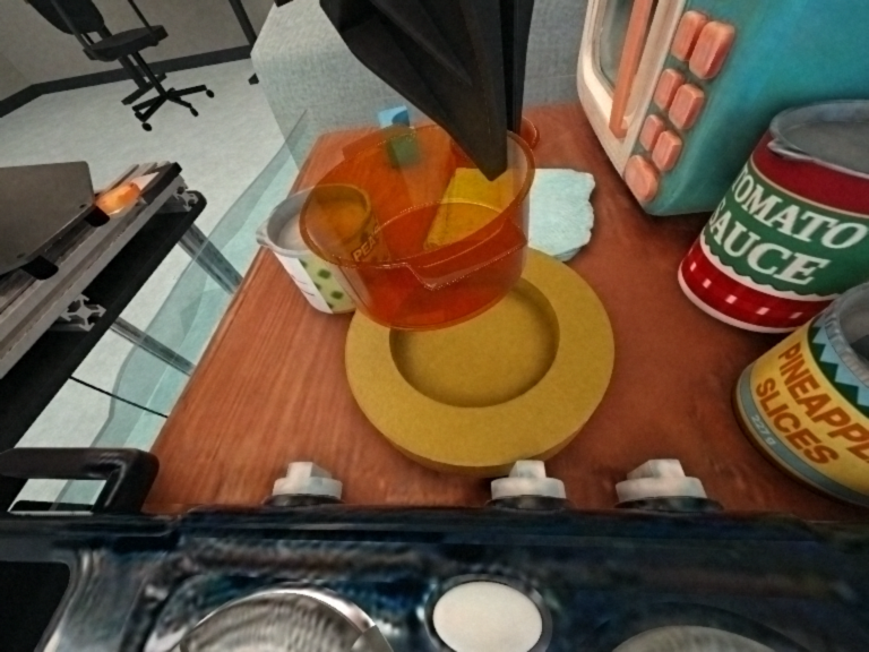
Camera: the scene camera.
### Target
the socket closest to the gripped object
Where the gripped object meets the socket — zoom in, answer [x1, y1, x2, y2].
[250, 130, 670, 550]
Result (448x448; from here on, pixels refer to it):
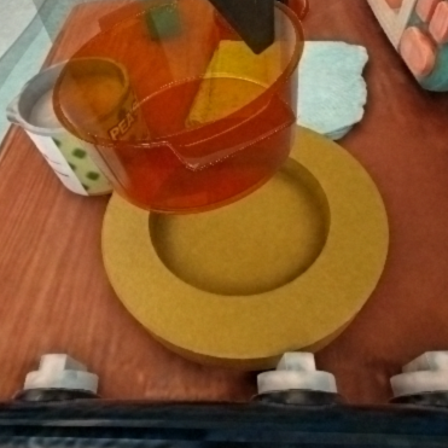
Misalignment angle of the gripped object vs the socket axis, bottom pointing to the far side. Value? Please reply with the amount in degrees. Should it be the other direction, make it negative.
-2
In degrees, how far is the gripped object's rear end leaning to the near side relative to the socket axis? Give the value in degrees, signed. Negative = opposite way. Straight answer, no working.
-2
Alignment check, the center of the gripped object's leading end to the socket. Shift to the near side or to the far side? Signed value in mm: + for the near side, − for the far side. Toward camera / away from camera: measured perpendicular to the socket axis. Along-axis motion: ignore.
+14.7
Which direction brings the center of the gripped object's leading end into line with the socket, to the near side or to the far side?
near side
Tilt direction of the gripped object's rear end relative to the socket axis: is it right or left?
left
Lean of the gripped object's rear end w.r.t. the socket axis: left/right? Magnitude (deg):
left, 5°
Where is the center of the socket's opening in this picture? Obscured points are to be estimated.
[235, 209]
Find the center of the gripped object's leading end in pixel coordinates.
[195, 135]
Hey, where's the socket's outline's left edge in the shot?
[148, 222]
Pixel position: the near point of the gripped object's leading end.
[203, 212]
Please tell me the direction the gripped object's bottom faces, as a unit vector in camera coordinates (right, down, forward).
[0.23, 0.58, 0.78]
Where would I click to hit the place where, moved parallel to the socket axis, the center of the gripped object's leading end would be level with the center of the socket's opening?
[206, 190]
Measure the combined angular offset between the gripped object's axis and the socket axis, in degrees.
5°
